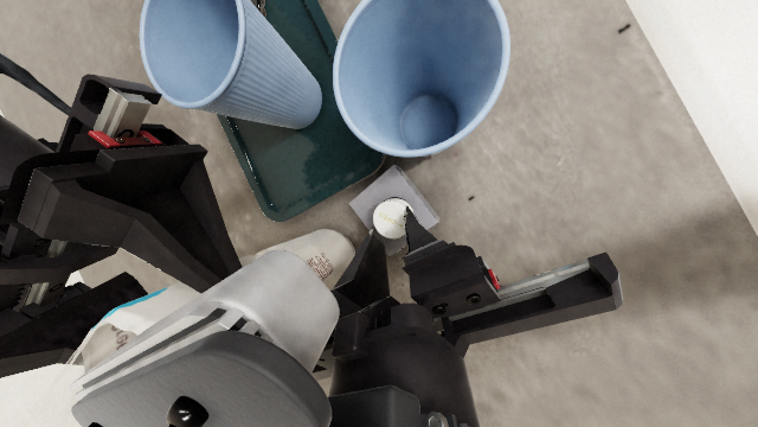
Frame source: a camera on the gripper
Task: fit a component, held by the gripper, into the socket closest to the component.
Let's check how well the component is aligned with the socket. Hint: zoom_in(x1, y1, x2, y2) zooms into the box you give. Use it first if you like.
zoom_in(350, 170, 470, 290)
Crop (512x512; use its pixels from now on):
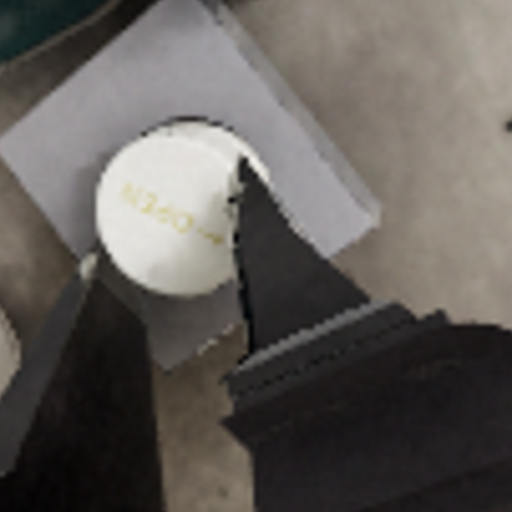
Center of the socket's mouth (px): (189, 194)
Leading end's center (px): (195, 200)
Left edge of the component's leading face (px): (122, 195)
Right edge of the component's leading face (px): (273, 204)
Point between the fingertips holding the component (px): (190, 219)
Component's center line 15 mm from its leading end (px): (171, 217)
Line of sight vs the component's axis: 21 degrees
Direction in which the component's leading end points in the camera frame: [0.35, -0.20, 0.91]

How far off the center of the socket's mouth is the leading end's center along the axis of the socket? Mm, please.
Hard to tell from nearly end-on: roughly 0 to 17 mm. A look from the side would settle it.
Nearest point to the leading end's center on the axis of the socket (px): (179, 201)
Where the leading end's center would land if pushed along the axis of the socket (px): (205, 193)

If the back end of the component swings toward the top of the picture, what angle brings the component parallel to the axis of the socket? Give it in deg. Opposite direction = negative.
+5

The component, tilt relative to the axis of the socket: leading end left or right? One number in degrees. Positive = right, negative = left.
+5
